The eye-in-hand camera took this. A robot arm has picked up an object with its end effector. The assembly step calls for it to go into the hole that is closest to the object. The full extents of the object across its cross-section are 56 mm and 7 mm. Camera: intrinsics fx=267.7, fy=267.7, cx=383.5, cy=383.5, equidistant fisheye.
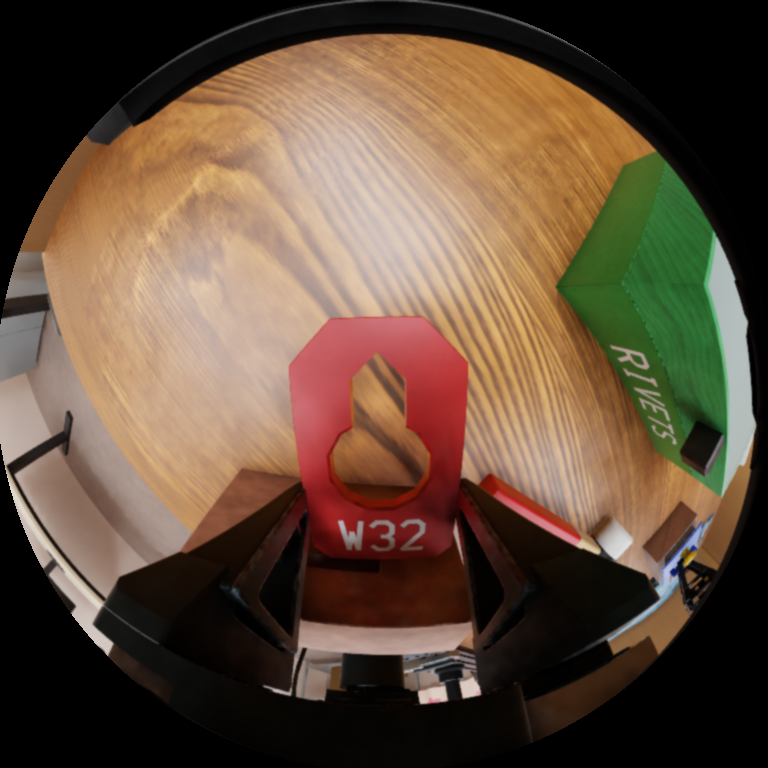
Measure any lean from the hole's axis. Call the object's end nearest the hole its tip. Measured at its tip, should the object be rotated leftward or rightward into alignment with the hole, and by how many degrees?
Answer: Leftward, 5°

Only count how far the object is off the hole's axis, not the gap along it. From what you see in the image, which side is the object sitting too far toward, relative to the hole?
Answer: The right

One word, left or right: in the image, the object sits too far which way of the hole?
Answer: right

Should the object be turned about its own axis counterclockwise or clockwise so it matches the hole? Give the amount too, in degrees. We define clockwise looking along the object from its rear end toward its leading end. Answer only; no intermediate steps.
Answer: 1 deg counterclockwise

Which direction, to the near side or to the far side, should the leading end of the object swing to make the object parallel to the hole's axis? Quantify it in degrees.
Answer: 5 deg to the far side
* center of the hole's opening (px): (316, 560)
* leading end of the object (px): (383, 553)
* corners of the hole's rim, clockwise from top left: (259, 543), (381, 559), (381, 573), (254, 555)
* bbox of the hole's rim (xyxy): [254, 543, 381, 573]
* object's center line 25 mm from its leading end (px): (381, 509)
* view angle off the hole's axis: 37 deg
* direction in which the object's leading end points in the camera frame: [0.02, 0.98, 0.18]
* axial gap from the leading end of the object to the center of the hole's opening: 8 mm
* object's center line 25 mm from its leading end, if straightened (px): (388, 513)
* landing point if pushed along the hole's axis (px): (381, 563)
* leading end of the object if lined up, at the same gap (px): (315, 550)
